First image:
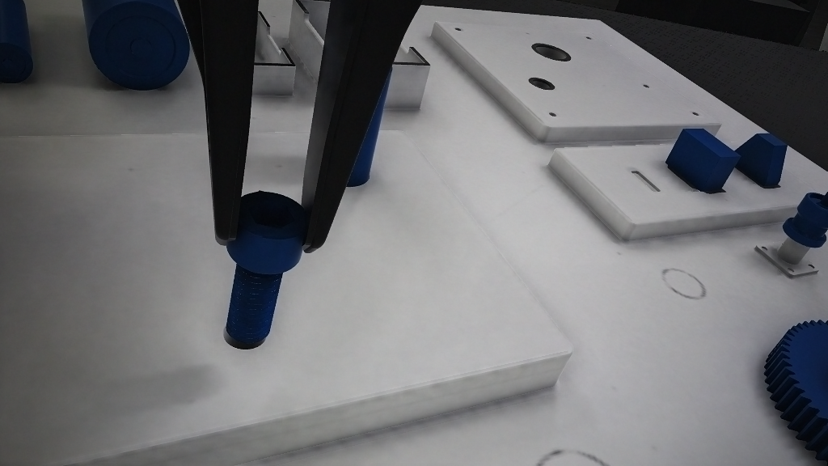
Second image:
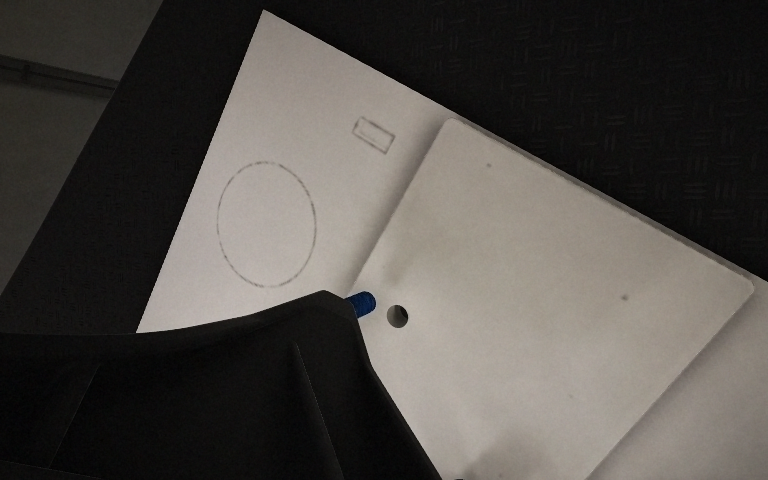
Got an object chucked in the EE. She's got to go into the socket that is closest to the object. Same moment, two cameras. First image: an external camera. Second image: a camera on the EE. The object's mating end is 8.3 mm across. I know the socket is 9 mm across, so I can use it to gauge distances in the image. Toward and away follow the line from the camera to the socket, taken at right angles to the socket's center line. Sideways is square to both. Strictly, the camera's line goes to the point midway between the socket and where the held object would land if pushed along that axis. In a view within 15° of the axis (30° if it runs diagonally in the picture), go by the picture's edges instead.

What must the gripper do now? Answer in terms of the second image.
Swing the object's back end 4° closer to the camera, pivoting on its leading end. Move the object 10 mm down in the image and 2 mm closer to the camera. Then push it straight in.
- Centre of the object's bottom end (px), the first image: (248, 328)
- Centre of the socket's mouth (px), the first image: (245, 332)
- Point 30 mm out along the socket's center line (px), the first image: (257, 221)
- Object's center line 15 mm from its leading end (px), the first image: (260, 271)
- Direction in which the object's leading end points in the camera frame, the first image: [-0.30, 0.76, 0.58]
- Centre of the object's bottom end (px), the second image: (366, 301)
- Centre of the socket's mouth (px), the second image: (397, 316)
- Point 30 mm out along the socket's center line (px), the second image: (361, 337)
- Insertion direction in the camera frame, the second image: [0.42, -0.07, 0.90]
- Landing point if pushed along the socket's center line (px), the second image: (380, 295)
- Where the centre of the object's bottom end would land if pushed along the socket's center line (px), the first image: (243, 371)
